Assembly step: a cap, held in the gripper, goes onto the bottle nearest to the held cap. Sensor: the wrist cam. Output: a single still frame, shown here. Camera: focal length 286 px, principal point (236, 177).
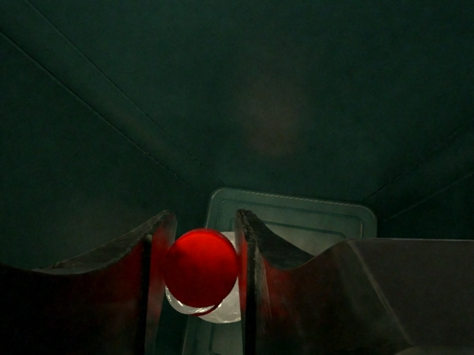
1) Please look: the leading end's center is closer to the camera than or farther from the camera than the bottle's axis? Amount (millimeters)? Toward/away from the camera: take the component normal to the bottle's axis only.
14 mm closer
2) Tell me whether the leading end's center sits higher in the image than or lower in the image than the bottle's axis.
higher
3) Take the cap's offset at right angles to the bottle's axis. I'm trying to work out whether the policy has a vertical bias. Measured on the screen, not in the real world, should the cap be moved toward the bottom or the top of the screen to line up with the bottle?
Bottom
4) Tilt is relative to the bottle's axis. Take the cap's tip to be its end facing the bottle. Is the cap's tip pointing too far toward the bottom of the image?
No
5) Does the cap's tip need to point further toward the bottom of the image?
Yes
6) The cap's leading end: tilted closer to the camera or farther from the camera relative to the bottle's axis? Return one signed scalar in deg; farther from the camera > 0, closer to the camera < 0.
12
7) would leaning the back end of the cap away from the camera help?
yes
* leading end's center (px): (203, 263)
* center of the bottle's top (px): (188, 286)
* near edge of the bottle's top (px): (212, 282)
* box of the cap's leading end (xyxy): [168, 228, 238, 299]
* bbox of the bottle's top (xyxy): [165, 261, 212, 314]
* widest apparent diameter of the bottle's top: 53 px
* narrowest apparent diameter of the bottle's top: 47 px
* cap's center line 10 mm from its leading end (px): (201, 268)
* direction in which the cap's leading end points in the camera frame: [-0.02, 0.09, 1.00]
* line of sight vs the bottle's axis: 22°
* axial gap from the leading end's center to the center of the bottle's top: 12 mm
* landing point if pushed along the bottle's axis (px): (211, 262)
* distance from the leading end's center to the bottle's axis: 16 mm
